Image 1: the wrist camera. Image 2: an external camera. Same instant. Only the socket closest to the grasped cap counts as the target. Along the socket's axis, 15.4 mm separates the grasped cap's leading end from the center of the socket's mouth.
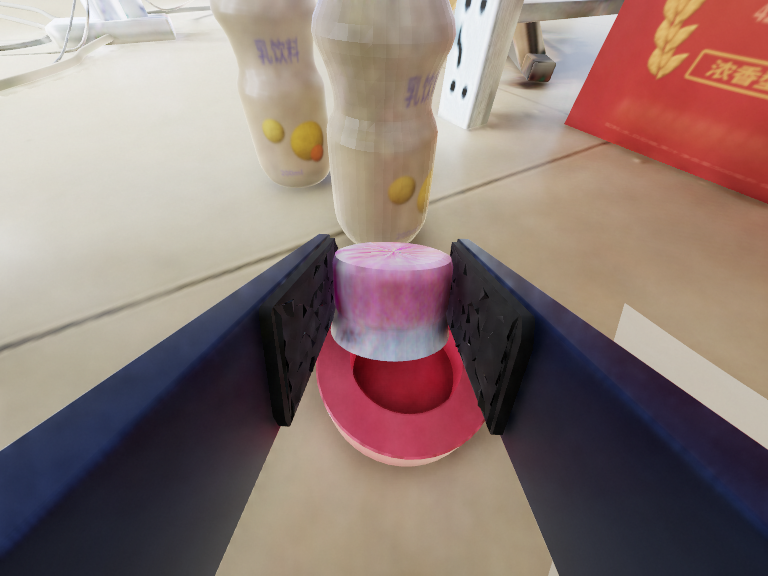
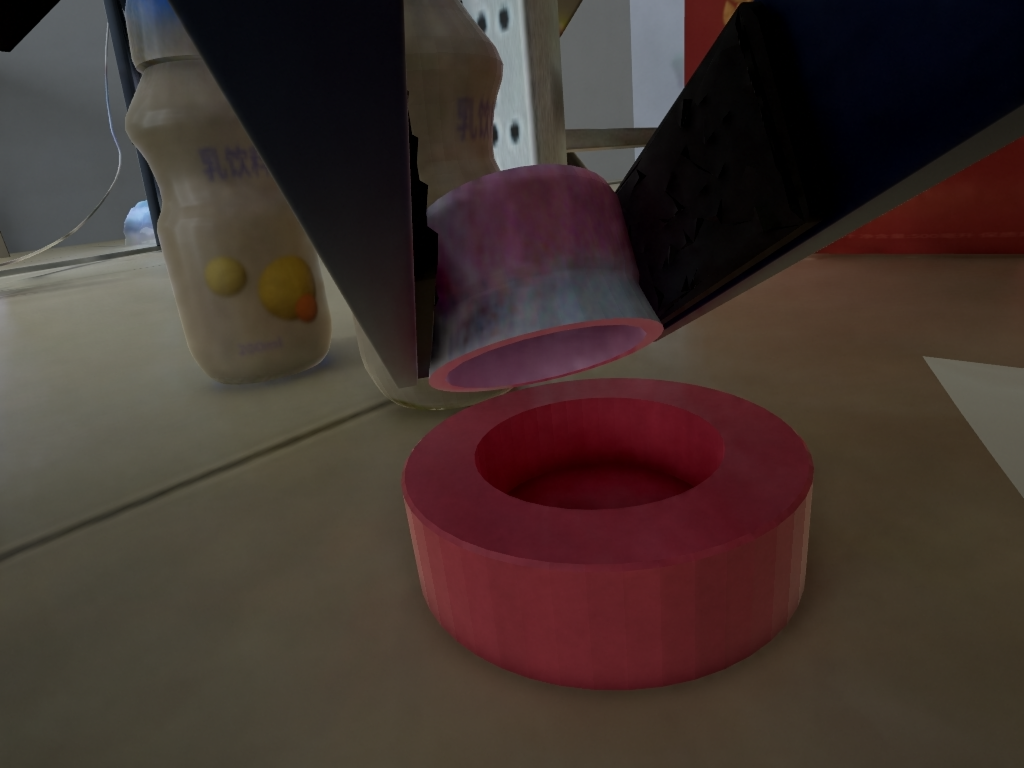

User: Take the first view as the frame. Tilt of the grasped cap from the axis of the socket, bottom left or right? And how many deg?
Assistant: Right, 4°
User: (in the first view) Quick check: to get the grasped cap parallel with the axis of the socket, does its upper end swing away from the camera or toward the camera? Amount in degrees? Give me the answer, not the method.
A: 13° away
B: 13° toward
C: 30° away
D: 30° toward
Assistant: D
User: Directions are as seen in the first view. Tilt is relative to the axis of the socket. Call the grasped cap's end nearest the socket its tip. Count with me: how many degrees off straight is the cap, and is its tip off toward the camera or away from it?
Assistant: 30 degrees, toward the camera.
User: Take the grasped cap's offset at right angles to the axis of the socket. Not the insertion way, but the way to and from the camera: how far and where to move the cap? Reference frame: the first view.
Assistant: 1.7 mm closer to the camera
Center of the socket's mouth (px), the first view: [406, 354]
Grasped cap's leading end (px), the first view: [389, 326]
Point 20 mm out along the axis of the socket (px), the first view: [411, 326]
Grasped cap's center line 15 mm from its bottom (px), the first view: [391, 283]
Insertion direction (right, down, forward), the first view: [-0.02, 0.63, 0.78]
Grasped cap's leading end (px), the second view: [545, 360]
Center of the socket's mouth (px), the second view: [595, 442]
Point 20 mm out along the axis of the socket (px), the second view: [587, 329]
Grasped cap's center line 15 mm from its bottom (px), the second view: [525, 275]
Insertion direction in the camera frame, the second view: [0.11, 0.94, 0.33]
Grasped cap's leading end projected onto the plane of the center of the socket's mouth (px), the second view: [553, 444]
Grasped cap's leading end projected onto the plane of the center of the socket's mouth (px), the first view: [388, 347]
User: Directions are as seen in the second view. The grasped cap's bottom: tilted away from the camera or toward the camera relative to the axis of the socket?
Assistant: Toward
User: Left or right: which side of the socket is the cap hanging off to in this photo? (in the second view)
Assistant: left
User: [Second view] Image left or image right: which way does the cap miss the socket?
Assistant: Image left
